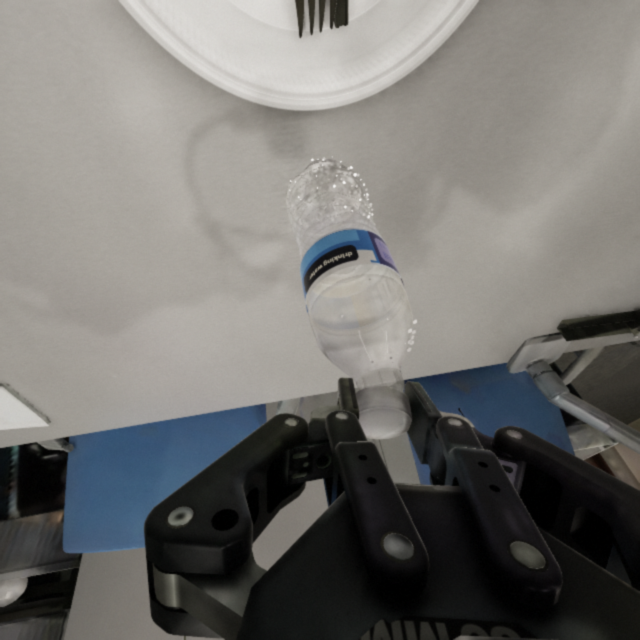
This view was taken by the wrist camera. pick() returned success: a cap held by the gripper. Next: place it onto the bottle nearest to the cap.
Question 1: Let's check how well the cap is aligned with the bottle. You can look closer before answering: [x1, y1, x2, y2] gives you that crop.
[320, 340, 450, 470]
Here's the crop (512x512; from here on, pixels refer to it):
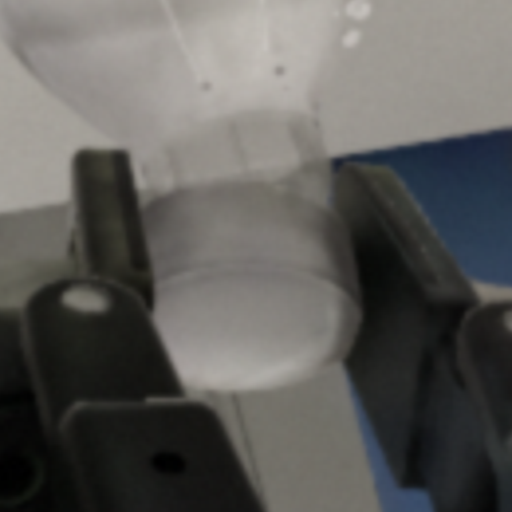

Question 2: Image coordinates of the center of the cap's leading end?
[230, 247]

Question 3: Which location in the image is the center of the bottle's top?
[250, 216]

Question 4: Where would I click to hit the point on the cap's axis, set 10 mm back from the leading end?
[237, 319]

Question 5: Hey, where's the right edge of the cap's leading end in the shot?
[350, 231]

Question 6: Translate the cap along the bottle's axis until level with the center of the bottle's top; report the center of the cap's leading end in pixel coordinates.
[218, 208]

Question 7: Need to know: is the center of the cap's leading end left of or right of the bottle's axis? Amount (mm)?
3.6 mm left

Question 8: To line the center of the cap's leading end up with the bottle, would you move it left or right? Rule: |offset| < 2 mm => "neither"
Right

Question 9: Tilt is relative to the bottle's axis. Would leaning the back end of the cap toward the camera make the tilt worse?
Yes

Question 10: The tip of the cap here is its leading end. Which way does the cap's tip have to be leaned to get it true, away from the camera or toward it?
Toward

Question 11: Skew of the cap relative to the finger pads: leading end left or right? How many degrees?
0°

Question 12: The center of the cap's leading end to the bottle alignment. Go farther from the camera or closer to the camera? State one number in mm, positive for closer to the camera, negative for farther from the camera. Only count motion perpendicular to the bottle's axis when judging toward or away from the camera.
-5.1

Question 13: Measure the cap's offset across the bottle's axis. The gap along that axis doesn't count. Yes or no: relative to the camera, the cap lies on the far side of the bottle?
No

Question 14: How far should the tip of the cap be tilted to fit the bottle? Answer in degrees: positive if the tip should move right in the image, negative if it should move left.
-8°
